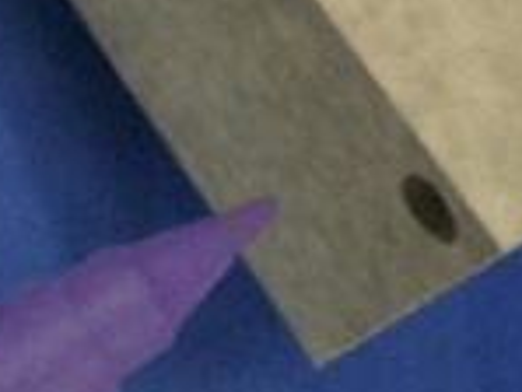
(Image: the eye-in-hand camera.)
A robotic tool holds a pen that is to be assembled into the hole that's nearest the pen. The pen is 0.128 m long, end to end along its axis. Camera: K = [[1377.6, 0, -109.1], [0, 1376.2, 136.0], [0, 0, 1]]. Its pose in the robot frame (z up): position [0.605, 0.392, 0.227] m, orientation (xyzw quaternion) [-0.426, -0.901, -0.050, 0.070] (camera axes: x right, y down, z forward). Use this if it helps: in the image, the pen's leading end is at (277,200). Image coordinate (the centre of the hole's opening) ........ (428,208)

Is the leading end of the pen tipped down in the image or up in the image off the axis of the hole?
up

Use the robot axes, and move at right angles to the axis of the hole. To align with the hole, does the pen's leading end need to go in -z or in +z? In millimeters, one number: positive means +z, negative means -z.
11.5

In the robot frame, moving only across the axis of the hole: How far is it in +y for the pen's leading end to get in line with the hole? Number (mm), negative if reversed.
5.3

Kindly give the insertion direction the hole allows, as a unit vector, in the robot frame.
[-0.92, 0.38, 0.00]

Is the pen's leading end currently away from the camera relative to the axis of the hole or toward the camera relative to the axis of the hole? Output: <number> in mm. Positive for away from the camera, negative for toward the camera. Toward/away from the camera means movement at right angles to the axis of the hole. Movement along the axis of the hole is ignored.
9.2

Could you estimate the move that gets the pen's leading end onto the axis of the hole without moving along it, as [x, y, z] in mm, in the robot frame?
[2.2, 5.3, 11.5]

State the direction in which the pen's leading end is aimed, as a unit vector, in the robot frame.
[-0.95, 0.33, -0.01]

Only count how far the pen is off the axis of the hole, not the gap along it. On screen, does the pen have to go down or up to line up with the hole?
Down

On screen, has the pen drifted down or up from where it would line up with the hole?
Up
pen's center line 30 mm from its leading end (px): (59,345)
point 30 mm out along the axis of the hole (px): (192,348)
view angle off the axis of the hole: 65°
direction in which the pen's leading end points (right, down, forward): [0.84, -0.53, 0.14]
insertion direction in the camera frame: [0.87, -0.48, 0.13]
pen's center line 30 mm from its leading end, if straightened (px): (51,331)
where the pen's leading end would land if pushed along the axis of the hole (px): (351,157)
